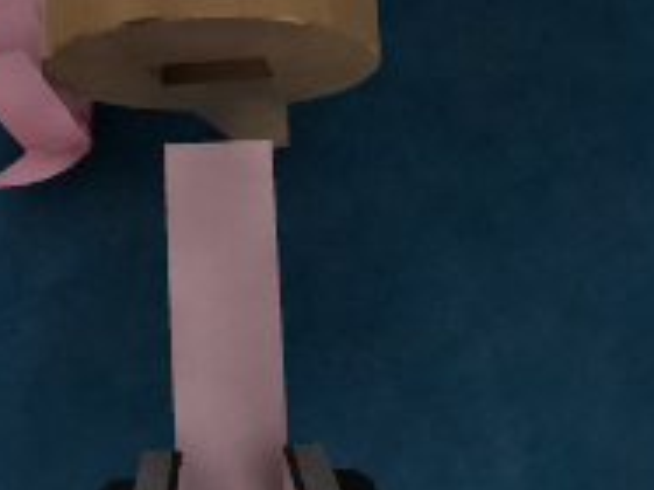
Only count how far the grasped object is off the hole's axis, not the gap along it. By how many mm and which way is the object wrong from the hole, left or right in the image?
1.0 mm right
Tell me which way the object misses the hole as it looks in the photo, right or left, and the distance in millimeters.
Right, 1.0 millimeters
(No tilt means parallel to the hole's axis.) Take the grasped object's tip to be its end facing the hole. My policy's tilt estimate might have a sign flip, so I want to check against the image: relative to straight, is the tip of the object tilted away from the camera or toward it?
The tip is tilted away from the camera.
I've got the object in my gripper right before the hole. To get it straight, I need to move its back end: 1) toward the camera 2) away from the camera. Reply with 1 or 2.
2
